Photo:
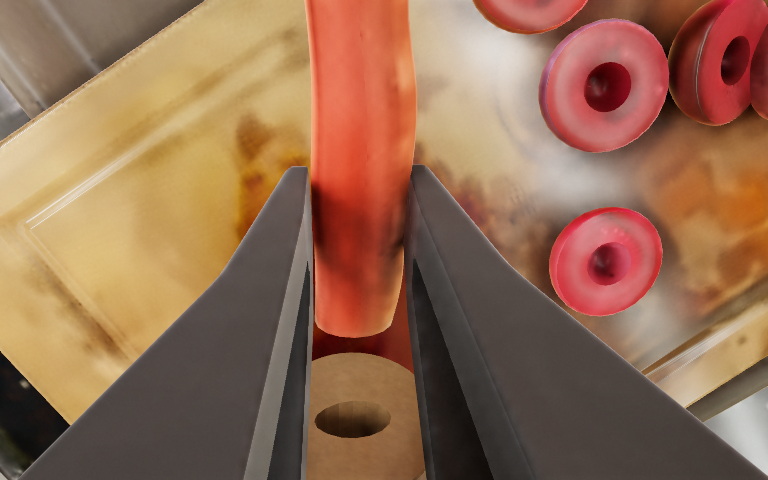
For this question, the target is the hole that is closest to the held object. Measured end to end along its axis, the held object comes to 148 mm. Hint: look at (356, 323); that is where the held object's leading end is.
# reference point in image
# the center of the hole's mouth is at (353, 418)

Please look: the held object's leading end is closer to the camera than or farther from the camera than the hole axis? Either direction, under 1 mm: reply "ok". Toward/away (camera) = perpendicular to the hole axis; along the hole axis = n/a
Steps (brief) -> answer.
Leading end at (356, 323), hole at (353, 418)
Gap along the axis ≈ 25.9 mm
Pushed straight in, it lands at (354, 400)
Its miss has a component of 18.8 px farther from the camera
Scale that way ≈ 3.66 px/mm
Offset = 18.8 / 3.66 = 5.1 mm
Final answer: farther

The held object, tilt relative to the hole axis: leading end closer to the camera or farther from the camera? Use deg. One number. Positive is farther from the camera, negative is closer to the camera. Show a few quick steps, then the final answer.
If it were straight, the held object would be seen about 43° from end-on
It's seen about 30° from end-on
Its back end leans 43 - 30 = 13° closer to the camera, so its leading end points farther from the camera
Final answer: 13
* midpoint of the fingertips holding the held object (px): (357, 193)
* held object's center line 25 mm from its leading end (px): (359, 252)
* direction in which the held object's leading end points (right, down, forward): [-0.05, 0.60, 0.79]
